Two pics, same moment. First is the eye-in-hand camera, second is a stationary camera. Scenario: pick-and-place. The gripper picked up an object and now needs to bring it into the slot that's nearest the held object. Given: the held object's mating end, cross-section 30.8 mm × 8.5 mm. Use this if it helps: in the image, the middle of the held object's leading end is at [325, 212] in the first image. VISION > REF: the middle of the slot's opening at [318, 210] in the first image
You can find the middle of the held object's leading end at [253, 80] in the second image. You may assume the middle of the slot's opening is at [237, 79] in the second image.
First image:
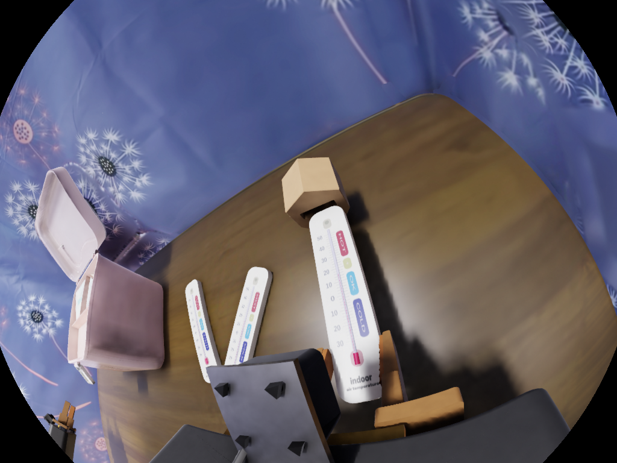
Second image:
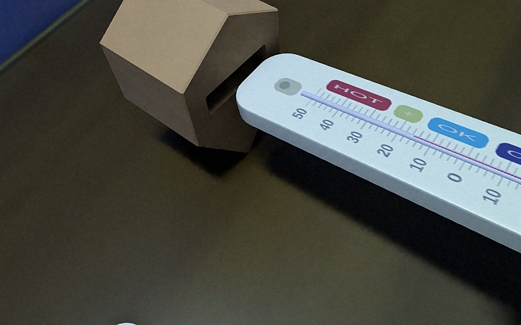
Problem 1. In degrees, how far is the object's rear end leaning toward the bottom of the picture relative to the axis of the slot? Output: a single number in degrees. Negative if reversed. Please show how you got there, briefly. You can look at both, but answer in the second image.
Leading end at [253, 80]
50 mm back along its center line: [378, 132]
If it were straight, that would be at [374, 147]
The difference has a component of 15.5 px toward the top of the picture
At about 3.23 px/mm, that's 15.5 / 3.23 = 4.8 mm
Its rear end leans asin(4.8 / 50) = 6° that way, so its leading end points toward the bottom of the picture
Answer: -6
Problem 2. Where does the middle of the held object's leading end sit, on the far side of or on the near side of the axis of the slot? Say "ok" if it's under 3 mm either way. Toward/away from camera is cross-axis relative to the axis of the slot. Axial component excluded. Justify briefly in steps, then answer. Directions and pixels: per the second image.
The second image: leading end at [253, 80], slot at [237, 79]
The first image: leading end at [325, 212], slot at [318, 210]
Let g be the gap along the axis, d the offset away from the second image's camera, and s the offset downward in the second image
s ≈ -2.1 mm
In the second image it looks 5.0 mm out along the axis: 0.86 g + 0.51 d = 5.0
In the first image it looks 5.2 mm across the axis (right is positive): 0.77 d - 0.63 s = 5.2
Solving: g = 2.8 mm, d = 5.0 mm
Answer: Far side
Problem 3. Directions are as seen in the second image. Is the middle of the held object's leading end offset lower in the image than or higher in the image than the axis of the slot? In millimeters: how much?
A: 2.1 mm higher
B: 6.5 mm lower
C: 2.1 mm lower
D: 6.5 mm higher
A
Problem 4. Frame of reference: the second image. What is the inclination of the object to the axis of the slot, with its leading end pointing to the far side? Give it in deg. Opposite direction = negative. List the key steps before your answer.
If it were straight, the object would be seen about 61° from end-on
It's seen about 57° from end-on
Its rear end leans 61 - 57 = 4° to the near side, so its leading end points to the far side
Answer: +4
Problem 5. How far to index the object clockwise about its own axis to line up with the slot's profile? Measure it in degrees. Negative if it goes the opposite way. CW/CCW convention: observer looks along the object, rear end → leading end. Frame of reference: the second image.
0
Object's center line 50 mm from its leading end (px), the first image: [337, 262]
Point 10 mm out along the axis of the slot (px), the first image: [320, 219]
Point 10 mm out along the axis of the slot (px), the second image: [259, 91]
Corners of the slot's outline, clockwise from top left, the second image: [205, 97], [265, 43], [266, 62], [209, 116]
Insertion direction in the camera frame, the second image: [-0.78, -0.50, 0.39]
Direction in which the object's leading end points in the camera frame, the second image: [-0.78, -0.41, 0.47]
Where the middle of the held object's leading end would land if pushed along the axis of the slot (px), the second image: [247, 77]
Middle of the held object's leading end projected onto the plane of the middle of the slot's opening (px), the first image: [324, 209]
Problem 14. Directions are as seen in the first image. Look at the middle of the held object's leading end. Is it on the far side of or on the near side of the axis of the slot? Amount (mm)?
Far side, 1.6 mm
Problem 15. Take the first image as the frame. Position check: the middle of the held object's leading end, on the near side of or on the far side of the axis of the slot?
Far side
